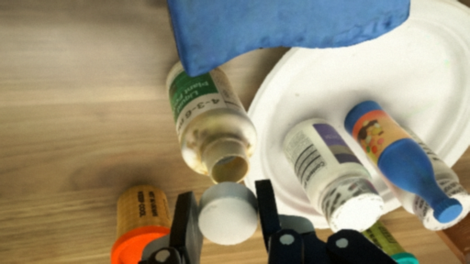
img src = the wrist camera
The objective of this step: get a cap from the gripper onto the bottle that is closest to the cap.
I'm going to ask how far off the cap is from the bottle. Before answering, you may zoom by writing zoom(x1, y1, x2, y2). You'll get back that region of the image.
zoom(190, 120, 310, 240)
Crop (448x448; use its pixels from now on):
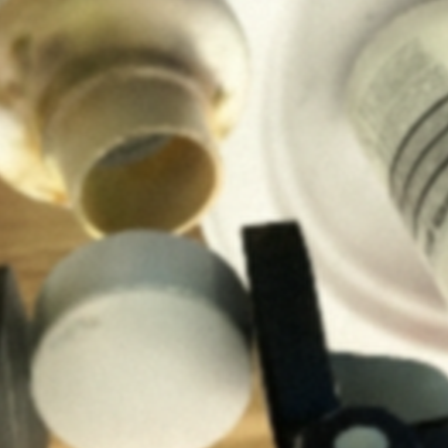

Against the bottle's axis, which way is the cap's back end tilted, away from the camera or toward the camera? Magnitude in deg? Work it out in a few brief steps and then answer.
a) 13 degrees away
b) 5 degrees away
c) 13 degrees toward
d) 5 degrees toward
Leading end at (142, 321)
10 mm back along its center line: (142, 373)
If it were straight, that would be at (163, 382)
The difference has a component of 12.3 px toward the camera
At about 5.55 px/mm, that's 12.3 / 5.55 = 2.2 mm
Its back end leans asin(2.2 / 10) = 13° that way, so its leading end points away from the camera
Answer: c

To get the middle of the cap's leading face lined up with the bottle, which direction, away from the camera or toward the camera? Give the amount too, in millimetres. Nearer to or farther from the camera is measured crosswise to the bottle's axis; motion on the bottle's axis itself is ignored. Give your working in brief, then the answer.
Leading end at (142, 321), bottle at (149, 188)
Gap along the axis ≈ 21.9 mm
Pushed straight on, it lands at (102, 206)
Its miss has a component of 0.0 px away from the camera
Scale that way ≈ 5.4 px/mm
Offset = 0.0 / 5.4 = 0.0 mm
Answer: 0.0 mm

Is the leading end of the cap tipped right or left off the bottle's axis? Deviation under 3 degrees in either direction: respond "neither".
right
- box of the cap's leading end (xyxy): [33, 229, 252, 408]
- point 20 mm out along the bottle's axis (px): (189, 292)
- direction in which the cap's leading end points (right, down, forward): [-0.02, -0.45, 0.90]
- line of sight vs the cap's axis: 37 degrees
